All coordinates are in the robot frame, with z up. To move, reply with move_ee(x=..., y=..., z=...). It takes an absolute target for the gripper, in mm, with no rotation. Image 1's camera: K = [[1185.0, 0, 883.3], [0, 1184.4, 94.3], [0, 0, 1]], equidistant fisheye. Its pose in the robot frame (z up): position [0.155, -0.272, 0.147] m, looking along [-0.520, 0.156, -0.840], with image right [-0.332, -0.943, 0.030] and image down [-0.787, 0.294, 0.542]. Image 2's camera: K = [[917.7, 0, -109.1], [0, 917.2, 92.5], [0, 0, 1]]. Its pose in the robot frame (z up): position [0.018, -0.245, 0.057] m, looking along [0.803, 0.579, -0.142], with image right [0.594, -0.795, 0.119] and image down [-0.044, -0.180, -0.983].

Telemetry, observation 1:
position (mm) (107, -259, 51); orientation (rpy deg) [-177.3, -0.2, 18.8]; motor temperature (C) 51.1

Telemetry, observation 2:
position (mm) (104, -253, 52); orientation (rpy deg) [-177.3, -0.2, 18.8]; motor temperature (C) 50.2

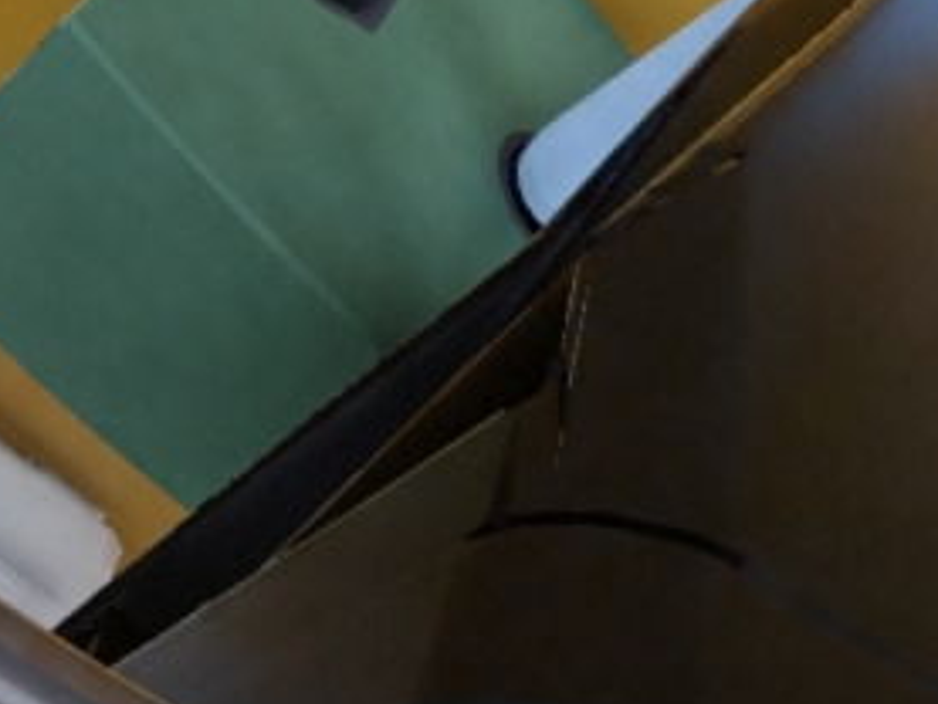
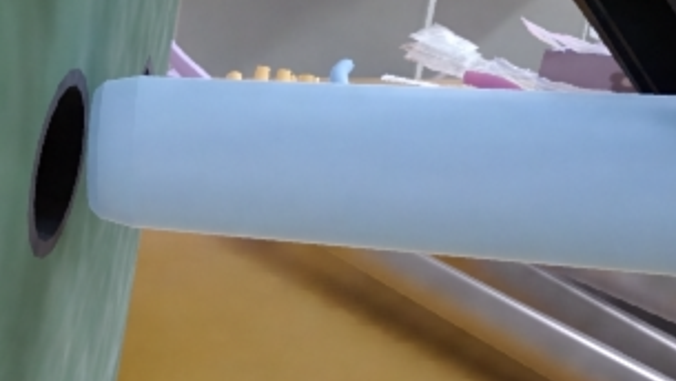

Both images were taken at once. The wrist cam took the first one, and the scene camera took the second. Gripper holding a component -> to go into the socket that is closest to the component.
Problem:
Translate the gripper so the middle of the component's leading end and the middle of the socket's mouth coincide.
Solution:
move_ee(x=103, y=-251, z=50)
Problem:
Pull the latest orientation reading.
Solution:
[-177.3, -0.2, 18.8]
